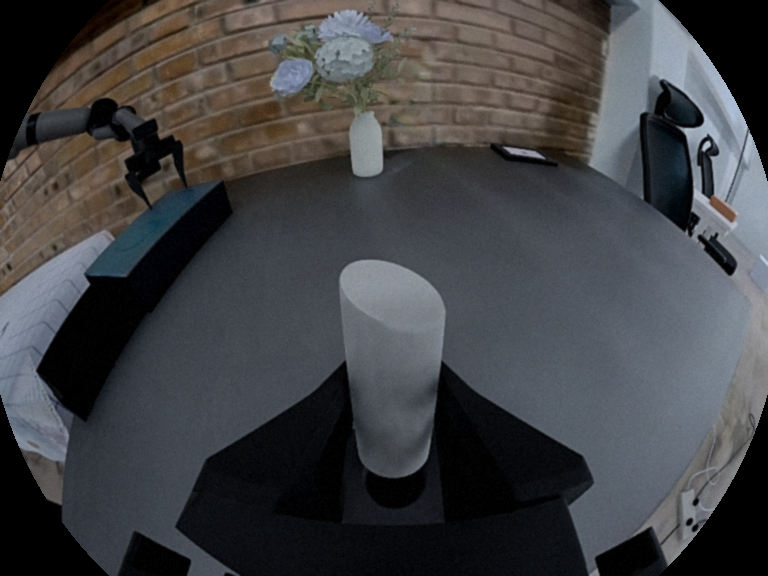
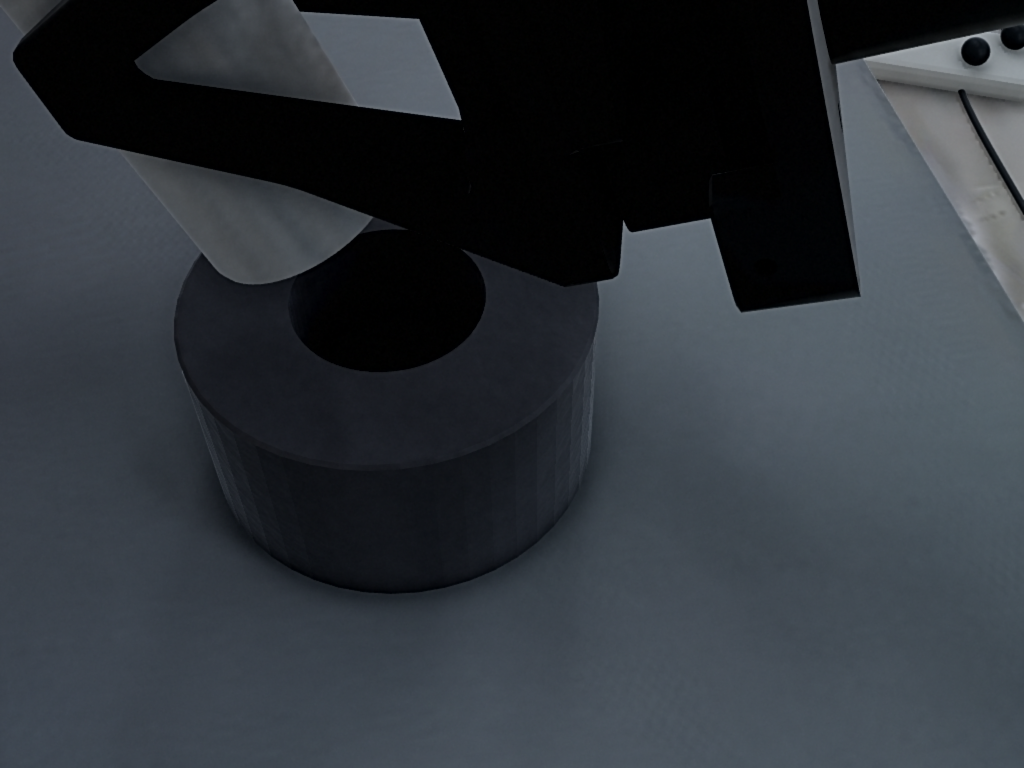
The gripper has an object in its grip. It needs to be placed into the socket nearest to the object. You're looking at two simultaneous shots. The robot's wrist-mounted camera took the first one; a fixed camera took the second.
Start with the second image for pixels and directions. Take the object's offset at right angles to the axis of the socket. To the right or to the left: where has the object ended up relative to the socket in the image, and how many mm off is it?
To the left, 12 mm

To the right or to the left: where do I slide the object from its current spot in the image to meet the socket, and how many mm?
To the right, 12 mm

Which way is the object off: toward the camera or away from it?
Away from the camera, 3 mm.

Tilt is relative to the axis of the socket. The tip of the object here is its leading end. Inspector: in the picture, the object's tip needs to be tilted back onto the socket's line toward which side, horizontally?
Left

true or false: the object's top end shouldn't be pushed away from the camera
true

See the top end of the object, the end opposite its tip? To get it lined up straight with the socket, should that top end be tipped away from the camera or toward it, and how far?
Toward the camera, 8 degrees.
